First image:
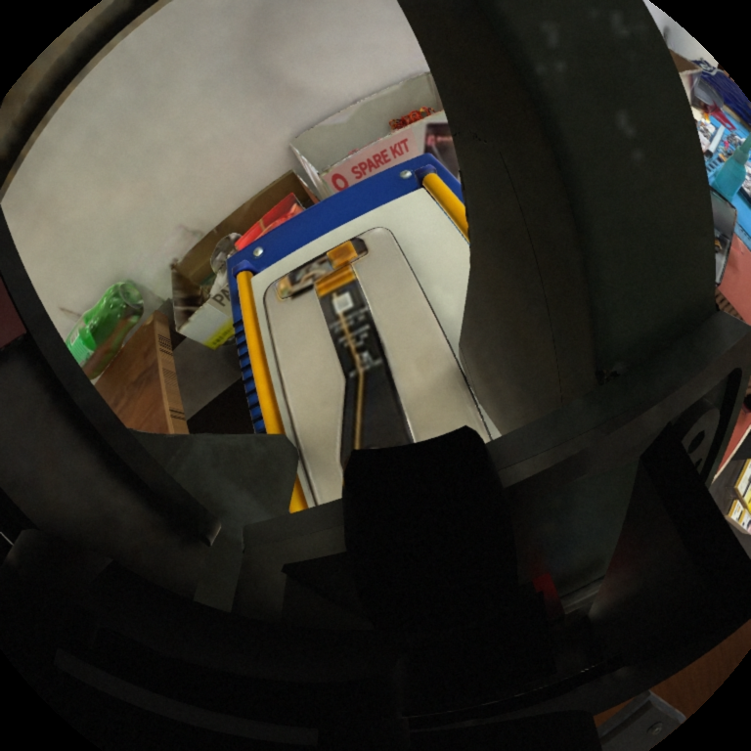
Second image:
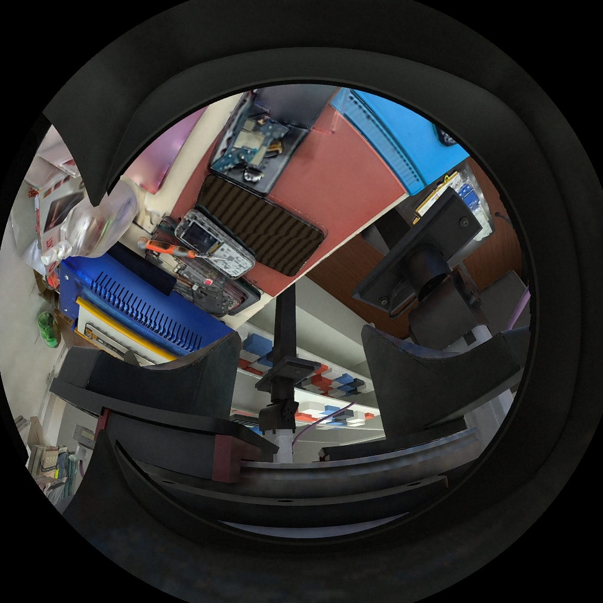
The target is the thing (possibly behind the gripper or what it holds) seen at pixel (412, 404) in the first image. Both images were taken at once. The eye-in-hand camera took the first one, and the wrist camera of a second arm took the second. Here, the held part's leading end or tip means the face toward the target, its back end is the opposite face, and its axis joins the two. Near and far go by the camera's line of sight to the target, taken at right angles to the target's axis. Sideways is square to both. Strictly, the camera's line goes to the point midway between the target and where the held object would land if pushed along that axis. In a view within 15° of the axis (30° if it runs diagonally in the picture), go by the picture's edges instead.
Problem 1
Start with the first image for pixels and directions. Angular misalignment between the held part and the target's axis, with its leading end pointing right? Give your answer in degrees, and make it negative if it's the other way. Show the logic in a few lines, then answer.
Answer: Leading end at (372,403)
10 mm back along its center line: (363,398)
If it were straight, that would be at (364,398)
The difference has a component of 0.4 px left
At about 2.63 px/mm, that's 0.4 / 2.63 = 0.2 mm
Its back end leans asin(0.2 / 10) = 1° that way, so its leading end points right
Answer: +1
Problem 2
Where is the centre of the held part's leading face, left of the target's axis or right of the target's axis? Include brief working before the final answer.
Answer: Leading end at (372,403), target at (412,404)
Gap along the axis ≈ 3.0 mm
Pushed straight on, it lands at (374,404)
Its miss has a component of 37.7 px left
Scale that way ≈ 2.48 px/mm
Offset = 37.7 / 2.48 = 15.2 mm
Answer: left
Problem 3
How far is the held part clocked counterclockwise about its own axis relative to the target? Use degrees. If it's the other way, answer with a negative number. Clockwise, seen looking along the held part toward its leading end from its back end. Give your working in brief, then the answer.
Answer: Across its leading end, its midline runs from (293,435) to (460,365)
Matched to the target, that would run from (294,438) to (459,363)
So it's rolled about 1° clockwise
Answer: -1
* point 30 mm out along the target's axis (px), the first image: (394,386)
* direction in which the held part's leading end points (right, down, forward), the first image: [0.29, 0.26, 0.92]
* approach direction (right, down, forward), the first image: [0.28, 0.26, 0.92]
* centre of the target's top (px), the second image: (128,351)
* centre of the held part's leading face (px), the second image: (122,353)
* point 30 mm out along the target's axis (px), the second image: (122,366)
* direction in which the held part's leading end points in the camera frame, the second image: [-0.02, -0.74, 0.67]
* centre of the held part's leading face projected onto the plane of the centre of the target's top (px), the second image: (123,351)
